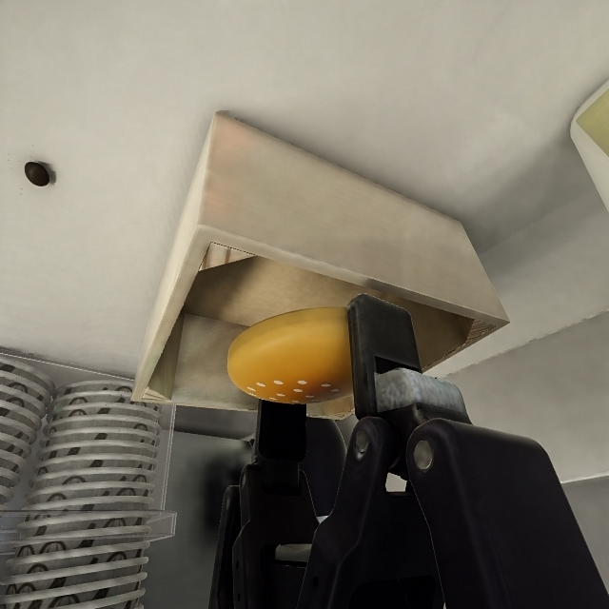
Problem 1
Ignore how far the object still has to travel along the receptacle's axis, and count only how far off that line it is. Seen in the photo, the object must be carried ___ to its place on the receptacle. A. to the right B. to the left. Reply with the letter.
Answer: B
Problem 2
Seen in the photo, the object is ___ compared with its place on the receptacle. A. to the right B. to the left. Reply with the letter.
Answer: A
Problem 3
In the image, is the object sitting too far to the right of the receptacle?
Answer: Yes
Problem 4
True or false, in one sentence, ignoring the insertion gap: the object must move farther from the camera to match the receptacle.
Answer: True, it must move farther from the camera.
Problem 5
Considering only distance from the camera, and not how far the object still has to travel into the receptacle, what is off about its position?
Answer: It is too close to the camera
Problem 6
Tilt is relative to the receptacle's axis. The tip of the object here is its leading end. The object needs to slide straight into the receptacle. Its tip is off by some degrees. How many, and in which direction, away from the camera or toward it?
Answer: 4.4 degrees, toward the camera.
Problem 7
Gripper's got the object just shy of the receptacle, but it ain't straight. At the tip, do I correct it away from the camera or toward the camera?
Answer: Away
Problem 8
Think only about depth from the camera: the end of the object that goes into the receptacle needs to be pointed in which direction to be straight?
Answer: Away from the camera
